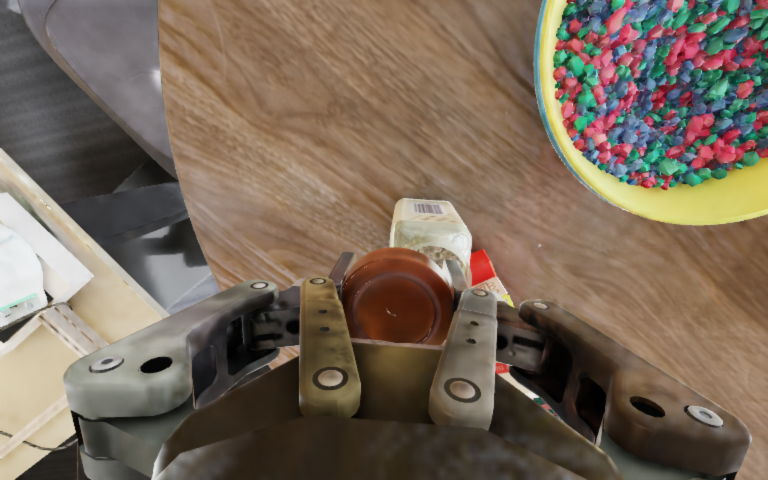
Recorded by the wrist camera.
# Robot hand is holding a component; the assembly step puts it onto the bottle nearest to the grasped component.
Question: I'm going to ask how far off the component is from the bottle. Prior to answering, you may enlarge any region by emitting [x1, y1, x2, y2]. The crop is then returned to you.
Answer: [270, 170, 550, 450]
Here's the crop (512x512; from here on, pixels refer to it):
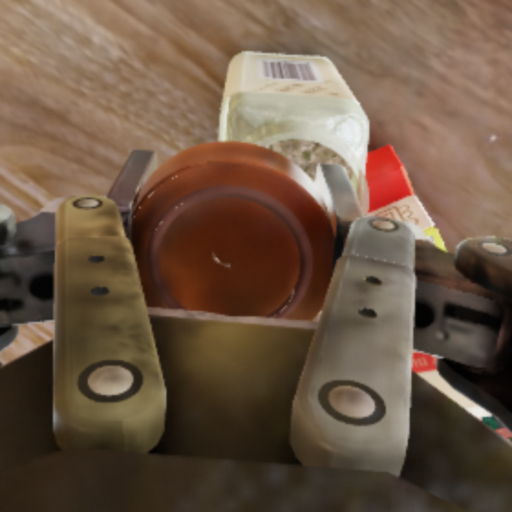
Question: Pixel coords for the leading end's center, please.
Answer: (230, 235)
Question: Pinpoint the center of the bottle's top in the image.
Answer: (294, 202)
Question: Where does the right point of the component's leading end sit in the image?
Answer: (332, 232)
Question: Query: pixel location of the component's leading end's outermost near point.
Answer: (224, 139)
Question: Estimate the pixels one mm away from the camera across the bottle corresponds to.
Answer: 3.6
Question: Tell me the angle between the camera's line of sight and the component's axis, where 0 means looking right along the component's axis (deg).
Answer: 27°
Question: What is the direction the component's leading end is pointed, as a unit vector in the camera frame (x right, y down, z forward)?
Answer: [0.05, -0.29, 0.95]
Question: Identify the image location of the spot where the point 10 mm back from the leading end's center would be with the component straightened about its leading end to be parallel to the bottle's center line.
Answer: (229, 257)
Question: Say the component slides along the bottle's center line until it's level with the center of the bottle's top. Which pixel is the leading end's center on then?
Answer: (233, 194)
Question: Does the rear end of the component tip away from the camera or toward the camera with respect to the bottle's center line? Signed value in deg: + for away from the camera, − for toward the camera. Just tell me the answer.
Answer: +1
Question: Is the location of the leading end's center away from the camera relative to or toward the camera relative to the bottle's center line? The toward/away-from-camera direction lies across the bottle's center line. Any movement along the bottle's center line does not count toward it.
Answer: toward
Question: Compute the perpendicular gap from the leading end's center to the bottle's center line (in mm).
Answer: 15.9 mm
